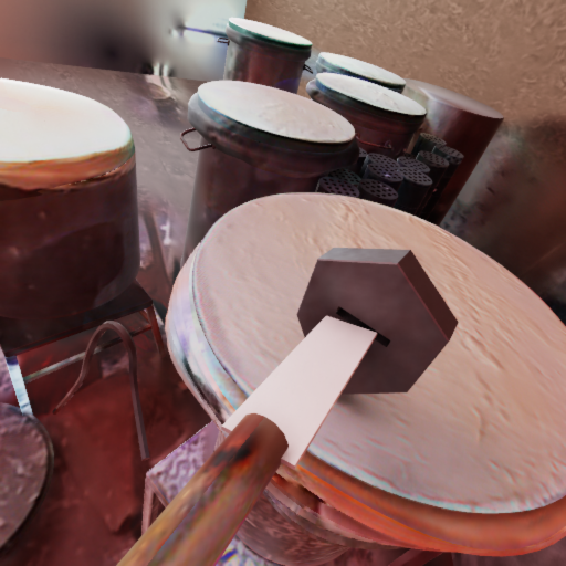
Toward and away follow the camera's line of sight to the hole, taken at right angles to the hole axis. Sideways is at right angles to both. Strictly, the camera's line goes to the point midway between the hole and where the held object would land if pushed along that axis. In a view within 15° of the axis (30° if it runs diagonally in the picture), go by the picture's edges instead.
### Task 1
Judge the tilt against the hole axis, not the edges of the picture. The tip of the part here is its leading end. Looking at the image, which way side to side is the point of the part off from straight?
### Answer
Left
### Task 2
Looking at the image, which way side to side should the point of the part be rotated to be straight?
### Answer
Right
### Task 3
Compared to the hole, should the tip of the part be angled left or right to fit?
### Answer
Right.
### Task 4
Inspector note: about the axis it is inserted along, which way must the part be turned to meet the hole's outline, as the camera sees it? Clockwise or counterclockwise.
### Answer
clockwise
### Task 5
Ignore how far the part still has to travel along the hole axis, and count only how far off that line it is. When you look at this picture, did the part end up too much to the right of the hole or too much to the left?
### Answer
left
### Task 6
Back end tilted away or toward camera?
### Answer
toward
